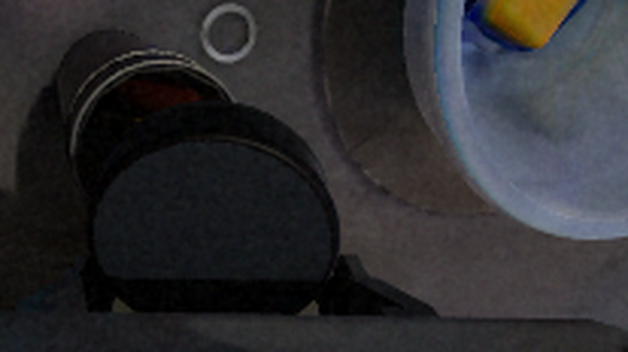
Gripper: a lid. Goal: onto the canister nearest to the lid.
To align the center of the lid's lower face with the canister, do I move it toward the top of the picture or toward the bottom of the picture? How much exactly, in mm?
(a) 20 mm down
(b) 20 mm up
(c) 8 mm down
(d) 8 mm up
d

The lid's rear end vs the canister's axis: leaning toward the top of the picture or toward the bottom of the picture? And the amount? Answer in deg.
down, 8.1 degrees

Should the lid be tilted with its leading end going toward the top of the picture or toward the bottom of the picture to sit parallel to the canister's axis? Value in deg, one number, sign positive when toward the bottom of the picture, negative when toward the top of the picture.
8.1
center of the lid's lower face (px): [207, 206]
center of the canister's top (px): [160, 150]
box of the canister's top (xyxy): [70, 59, 246, 231]
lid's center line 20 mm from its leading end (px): [207, 239]
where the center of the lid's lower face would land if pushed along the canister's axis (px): [176, 166]
